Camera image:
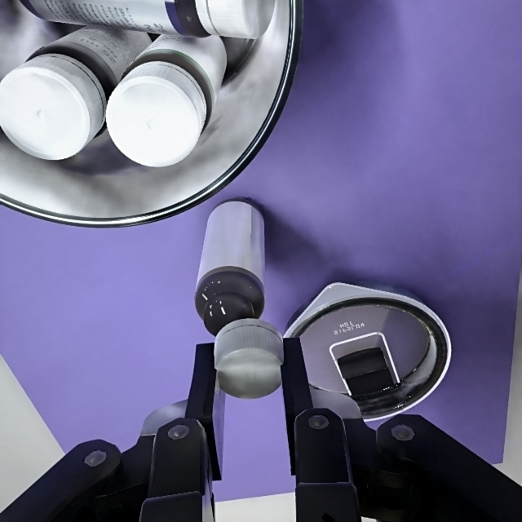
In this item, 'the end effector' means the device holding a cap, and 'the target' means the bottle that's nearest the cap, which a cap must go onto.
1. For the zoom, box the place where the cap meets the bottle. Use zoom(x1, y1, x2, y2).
zoom(180, 270, 320, 410)
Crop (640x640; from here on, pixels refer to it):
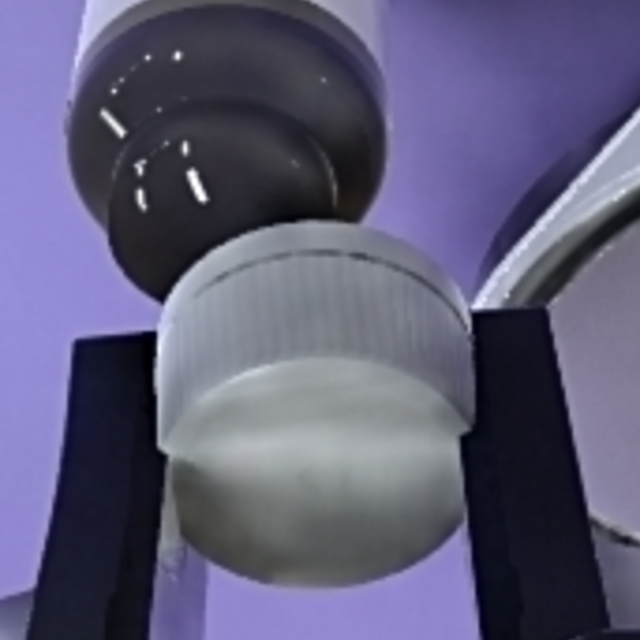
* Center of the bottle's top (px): (221, 233)
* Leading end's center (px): (315, 339)
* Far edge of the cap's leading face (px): (308, 453)
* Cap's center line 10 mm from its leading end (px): (318, 442)
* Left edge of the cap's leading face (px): (157, 337)
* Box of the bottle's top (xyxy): [107, 142, 334, 318]
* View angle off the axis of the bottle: 39°
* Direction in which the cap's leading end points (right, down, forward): [-0.04, -0.54, 0.84]
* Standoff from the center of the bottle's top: 6.9 mm
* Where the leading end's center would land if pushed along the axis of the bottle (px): (316, 274)
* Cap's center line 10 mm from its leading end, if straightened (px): (313, 442)
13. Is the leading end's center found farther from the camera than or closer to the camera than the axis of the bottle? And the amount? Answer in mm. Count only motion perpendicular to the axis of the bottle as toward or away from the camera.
Farther, 3.4 mm
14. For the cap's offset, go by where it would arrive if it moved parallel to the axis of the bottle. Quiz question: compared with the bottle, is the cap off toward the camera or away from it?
Away from it
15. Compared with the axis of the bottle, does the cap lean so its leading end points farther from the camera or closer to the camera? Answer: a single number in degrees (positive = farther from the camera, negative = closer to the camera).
0
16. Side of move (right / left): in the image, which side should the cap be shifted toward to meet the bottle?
Left
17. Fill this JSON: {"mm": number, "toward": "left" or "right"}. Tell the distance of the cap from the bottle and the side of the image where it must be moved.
{"mm": 6.9, "toward": "left"}
